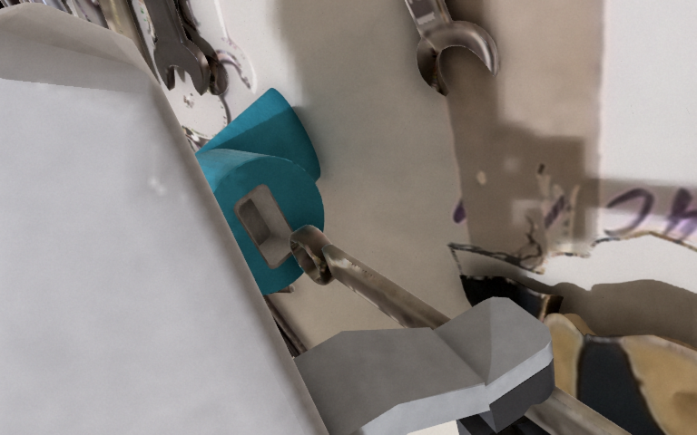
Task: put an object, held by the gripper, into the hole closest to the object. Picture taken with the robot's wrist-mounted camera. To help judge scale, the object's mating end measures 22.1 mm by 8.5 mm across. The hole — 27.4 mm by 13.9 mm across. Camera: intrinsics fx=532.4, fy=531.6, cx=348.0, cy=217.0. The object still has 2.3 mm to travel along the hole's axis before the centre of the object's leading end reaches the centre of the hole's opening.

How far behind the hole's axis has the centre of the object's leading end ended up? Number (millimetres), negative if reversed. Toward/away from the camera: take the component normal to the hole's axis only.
13.8
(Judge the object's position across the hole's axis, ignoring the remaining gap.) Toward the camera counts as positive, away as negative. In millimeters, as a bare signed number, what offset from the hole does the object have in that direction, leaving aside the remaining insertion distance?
-13.8
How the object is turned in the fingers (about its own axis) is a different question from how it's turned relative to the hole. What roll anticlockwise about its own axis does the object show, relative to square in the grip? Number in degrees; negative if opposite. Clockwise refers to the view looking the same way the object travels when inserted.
1
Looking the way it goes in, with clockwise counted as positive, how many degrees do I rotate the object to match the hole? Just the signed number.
-4
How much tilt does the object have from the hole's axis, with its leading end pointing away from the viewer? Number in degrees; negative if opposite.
0
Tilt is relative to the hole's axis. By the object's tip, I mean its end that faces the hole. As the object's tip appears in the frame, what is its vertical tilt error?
Tip tilted up
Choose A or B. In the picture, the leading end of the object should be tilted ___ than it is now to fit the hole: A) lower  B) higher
A
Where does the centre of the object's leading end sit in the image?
(299, 245)
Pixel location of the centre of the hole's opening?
(268, 227)
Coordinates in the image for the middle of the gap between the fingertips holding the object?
(541, 378)
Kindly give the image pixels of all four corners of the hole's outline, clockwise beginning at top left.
(234, 208), (264, 185), (298, 244), (271, 268)
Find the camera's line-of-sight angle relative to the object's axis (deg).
37
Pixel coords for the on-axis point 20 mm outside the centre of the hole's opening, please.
(299, 238)
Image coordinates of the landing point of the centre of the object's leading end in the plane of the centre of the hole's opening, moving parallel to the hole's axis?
(295, 244)
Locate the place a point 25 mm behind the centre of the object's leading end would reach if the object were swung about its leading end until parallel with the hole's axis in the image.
(341, 261)
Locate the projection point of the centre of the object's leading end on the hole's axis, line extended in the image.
(271, 228)
